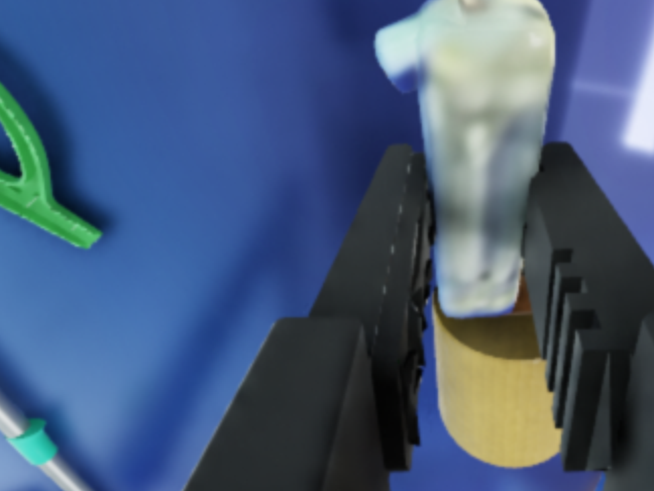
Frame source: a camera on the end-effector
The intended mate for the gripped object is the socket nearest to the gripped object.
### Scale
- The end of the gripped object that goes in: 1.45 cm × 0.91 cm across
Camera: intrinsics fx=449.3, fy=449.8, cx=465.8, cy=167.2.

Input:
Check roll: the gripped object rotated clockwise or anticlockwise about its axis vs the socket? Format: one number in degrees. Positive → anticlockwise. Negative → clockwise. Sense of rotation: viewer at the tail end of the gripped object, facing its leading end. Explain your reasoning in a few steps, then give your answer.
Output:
Across its leading end, its midline runs from [444, 302] to [509, 299]
Matched to the socket, that would run from [444, 302] to [509, 298]
So it's rolled about 1° clockwise
Answer: -1

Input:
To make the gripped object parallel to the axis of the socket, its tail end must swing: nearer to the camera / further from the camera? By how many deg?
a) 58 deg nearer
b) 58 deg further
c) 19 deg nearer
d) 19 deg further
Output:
d

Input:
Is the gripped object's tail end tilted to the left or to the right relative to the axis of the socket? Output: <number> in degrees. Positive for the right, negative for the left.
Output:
1

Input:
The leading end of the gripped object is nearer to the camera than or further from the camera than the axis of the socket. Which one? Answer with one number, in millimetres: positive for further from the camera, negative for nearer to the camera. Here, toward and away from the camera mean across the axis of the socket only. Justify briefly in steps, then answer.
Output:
Leading end at [476, 300], socket at [512, 293]
Gap along the axis ≈ 1.1 mm
Pushed straight in, it lands at [476, 305]
Its miss has a component of 12.7 px nearer to the camera
Scale that way ≈ 3.56 px/mm
Offset = 12.7 / 3.56 = 3.6 mm
Answer: -3.6

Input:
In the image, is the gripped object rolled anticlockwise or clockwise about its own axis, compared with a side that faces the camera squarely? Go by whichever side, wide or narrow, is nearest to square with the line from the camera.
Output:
Anticlockwise
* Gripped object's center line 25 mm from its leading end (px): [478, 225]
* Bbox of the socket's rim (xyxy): [472, 275, 556, 314]
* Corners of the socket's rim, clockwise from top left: [472, 278], [545, 275], [556, 310], [476, 314]
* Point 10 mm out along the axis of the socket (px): [514, 254]
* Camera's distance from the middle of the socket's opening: 9.6 cm
